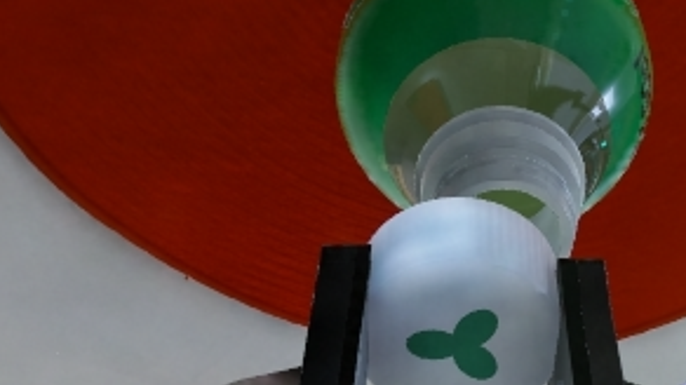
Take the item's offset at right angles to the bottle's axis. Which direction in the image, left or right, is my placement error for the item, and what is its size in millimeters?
Left, 7.5 mm
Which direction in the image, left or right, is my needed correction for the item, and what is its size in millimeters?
Right, 7.5 mm
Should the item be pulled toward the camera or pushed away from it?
pushed
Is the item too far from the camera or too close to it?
Too close to the camera, by 12.5 mm.
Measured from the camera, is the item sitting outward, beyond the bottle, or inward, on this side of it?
Inward
